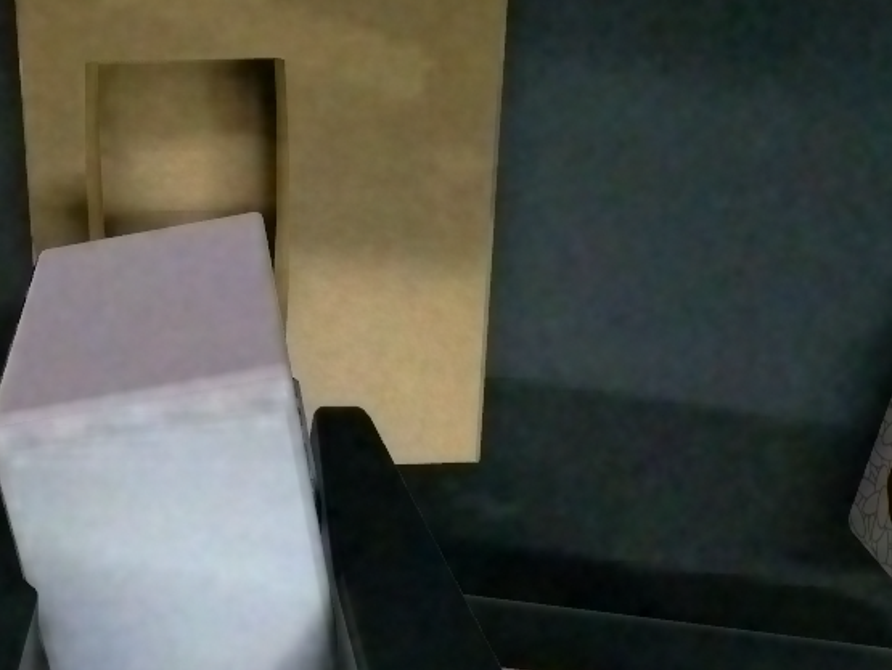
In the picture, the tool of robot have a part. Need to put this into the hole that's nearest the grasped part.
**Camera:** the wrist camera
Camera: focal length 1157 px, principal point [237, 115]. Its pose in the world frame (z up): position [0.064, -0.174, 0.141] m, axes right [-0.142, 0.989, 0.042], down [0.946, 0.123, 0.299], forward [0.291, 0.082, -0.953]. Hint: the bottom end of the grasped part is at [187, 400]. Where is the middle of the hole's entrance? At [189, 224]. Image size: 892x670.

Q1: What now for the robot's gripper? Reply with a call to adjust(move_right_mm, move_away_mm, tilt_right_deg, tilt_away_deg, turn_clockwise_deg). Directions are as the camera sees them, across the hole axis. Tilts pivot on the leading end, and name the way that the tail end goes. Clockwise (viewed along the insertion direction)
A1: adjust(0.2, -9.0, 0, 1, 9)

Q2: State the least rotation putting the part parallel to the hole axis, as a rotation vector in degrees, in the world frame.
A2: [0, 1, 0]

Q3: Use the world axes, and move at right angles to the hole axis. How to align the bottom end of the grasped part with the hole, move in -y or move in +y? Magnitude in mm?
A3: -y, 1 mm

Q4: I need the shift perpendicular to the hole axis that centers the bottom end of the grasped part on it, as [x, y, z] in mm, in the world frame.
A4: [-9.0, -1.0, 0.0]

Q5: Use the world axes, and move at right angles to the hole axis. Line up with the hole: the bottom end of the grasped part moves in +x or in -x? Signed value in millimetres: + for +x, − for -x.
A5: -9

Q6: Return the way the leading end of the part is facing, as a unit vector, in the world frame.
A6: [0.02, 0.00, -1.00]

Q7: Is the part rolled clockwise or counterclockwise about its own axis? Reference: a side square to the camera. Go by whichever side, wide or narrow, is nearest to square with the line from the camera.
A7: counterclockwise
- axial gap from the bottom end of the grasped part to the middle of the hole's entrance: 21 mm
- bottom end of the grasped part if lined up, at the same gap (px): [189, 313]
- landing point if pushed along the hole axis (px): [187, 299]
